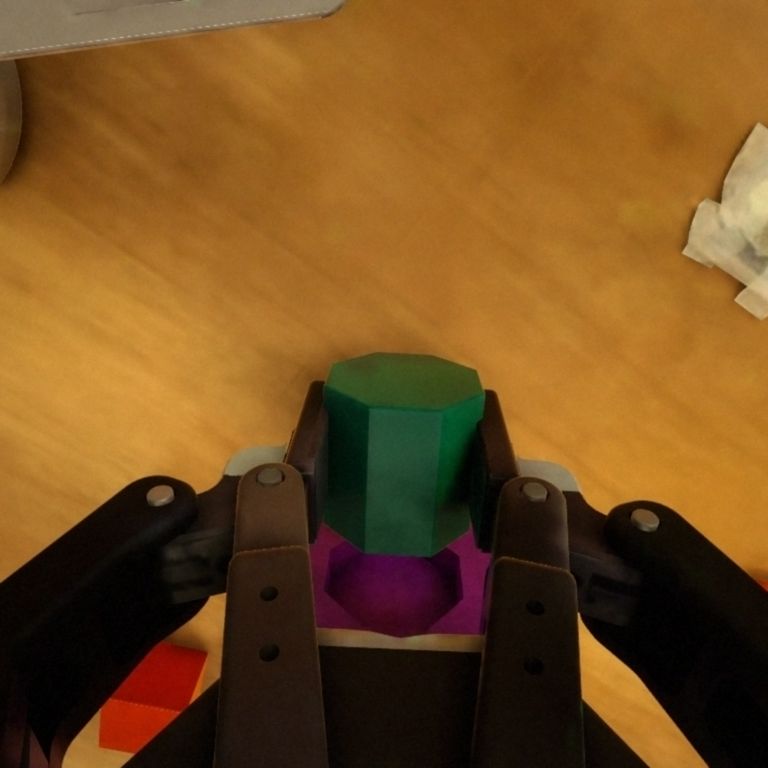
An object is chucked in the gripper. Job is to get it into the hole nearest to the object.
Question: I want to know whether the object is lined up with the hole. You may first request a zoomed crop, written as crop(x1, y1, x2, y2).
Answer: crop(130, 328, 570, 768)
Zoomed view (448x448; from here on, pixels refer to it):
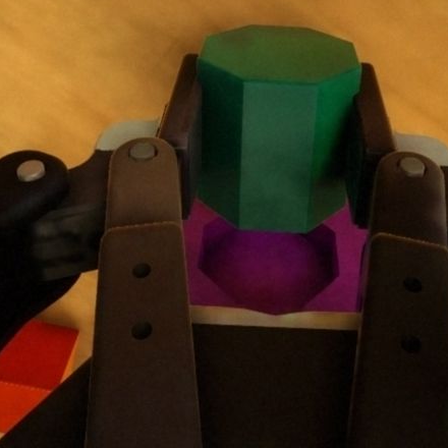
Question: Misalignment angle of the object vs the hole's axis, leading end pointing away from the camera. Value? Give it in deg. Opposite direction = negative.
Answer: -5
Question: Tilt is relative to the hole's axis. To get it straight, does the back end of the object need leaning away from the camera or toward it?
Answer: Toward the camera
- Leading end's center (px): [272, 186]
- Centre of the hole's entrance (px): [270, 249]
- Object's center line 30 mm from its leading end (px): [278, 80]
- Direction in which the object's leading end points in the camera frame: [-0.04, 0.93, 0.36]
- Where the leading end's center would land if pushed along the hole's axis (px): [268, 247]
